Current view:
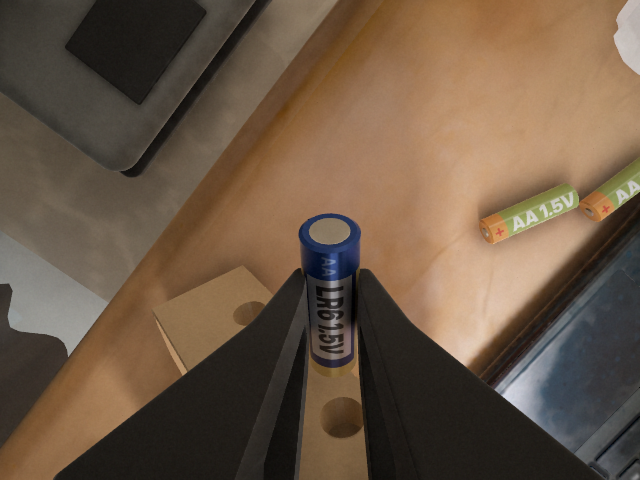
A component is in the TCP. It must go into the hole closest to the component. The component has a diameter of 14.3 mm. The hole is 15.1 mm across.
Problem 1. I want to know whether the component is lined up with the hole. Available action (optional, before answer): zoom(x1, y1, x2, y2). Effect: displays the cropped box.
zoom(170, 150, 500, 480)
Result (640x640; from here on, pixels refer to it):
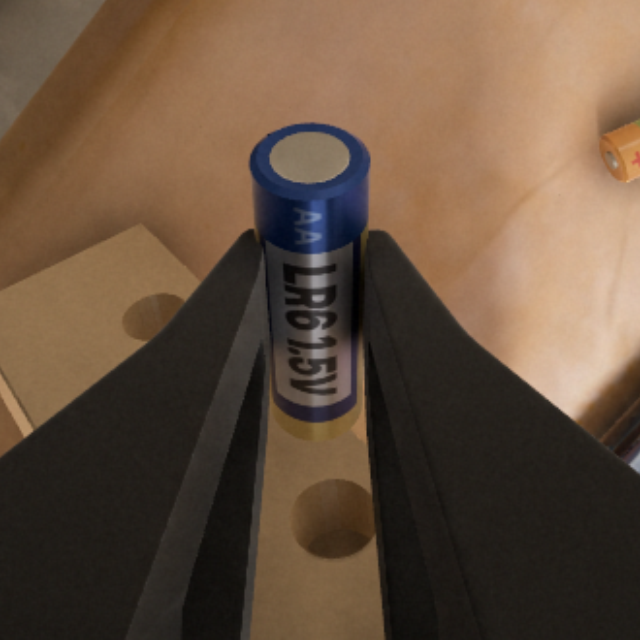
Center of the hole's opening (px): (334, 517)
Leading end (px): (316, 404)
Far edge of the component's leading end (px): (311, 367)
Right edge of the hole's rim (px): (378, 510)
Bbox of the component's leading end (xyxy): [270, 367, 362, 445]
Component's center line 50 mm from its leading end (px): (309, 158)
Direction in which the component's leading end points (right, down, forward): [0.04, 0.76, 0.65]
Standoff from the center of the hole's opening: 25 mm
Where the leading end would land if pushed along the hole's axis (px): (330, 502)
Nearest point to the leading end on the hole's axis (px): (319, 419)

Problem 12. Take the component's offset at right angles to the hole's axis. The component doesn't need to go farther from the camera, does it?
No, it doesn't.

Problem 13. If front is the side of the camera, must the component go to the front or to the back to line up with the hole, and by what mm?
To the front, 3 mm.

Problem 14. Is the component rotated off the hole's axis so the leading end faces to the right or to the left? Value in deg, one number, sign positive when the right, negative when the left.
-4

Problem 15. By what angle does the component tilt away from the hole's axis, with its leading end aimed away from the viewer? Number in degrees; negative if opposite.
7

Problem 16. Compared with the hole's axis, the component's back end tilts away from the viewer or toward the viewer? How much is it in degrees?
Toward, 7°
